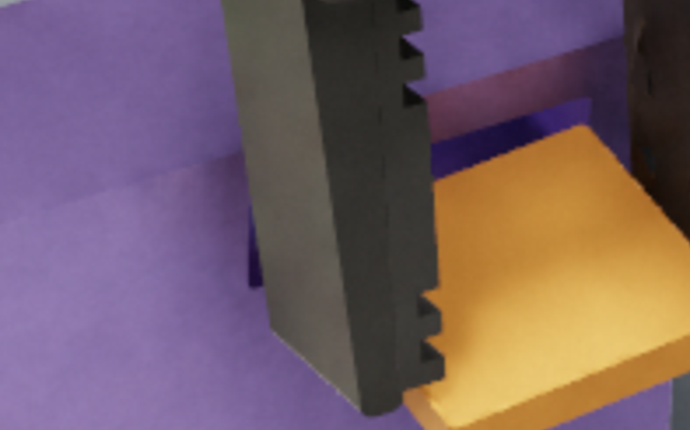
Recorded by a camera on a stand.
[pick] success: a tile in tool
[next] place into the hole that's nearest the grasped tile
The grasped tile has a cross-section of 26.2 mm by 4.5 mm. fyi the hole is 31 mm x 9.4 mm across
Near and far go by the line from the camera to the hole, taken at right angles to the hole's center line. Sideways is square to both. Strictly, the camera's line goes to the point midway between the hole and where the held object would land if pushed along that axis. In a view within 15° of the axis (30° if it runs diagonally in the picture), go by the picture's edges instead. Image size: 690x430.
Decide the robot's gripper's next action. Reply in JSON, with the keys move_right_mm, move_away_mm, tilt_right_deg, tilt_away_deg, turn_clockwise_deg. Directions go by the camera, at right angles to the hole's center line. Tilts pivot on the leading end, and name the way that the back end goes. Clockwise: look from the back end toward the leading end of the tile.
{"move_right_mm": -1.2, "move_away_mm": 1.3, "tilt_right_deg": 0, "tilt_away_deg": -1, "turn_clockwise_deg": 5}
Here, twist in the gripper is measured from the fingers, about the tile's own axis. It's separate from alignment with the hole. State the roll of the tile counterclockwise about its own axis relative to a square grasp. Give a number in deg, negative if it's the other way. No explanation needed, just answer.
6
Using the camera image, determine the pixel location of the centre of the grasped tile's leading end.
[443, 196]
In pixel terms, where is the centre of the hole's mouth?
[420, 192]
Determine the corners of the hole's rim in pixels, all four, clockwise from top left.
[248, 199], [590, 95], [586, 185], [247, 290]
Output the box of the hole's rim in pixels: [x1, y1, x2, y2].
[247, 95, 590, 290]
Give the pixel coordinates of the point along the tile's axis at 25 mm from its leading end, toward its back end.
[594, 379]
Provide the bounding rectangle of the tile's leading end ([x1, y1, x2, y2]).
[296, 119, 587, 274]
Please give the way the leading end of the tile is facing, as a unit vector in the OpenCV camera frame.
[-0.45, -0.57, 0.69]
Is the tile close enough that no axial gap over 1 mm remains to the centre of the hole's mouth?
no
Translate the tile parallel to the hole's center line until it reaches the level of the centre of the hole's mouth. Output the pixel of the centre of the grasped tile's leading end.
[424, 174]
